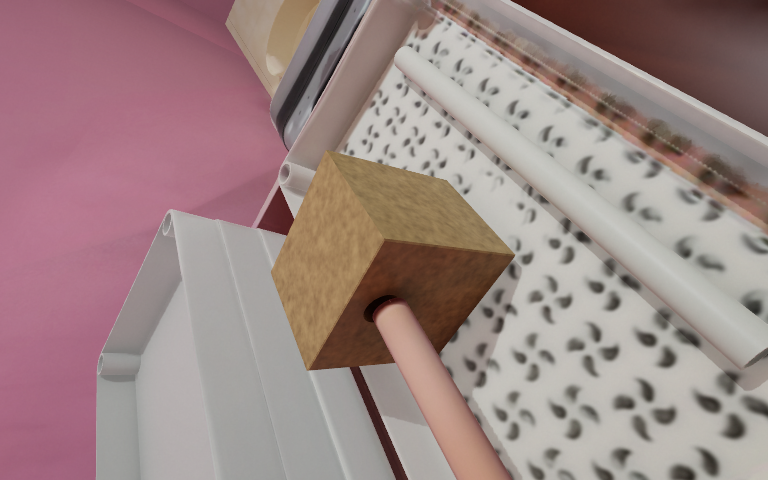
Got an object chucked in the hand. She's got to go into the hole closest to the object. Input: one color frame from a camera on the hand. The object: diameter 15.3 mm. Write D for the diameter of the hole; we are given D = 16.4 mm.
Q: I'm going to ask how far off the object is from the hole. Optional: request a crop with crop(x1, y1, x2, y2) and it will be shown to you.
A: crop(310, 270, 480, 440)
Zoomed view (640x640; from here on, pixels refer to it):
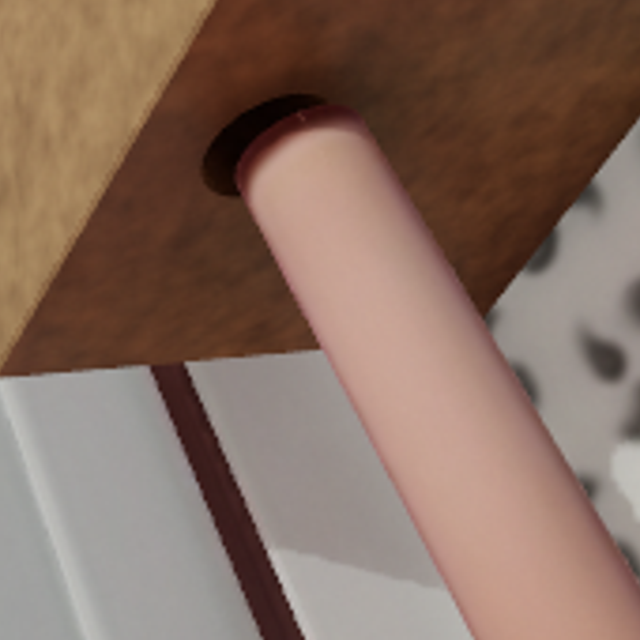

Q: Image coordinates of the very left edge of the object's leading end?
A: (238, 187)

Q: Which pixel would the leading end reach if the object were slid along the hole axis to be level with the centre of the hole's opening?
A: (290, 134)

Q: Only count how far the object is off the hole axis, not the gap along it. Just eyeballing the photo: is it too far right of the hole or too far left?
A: It's too far right.

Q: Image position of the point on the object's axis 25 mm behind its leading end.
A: (407, 343)

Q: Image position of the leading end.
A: (300, 151)

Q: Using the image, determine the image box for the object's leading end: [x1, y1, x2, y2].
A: [235, 104, 362, 198]

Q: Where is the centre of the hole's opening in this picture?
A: (270, 146)

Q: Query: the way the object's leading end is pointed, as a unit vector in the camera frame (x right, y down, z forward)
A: [-0.42, -0.67, 0.62]
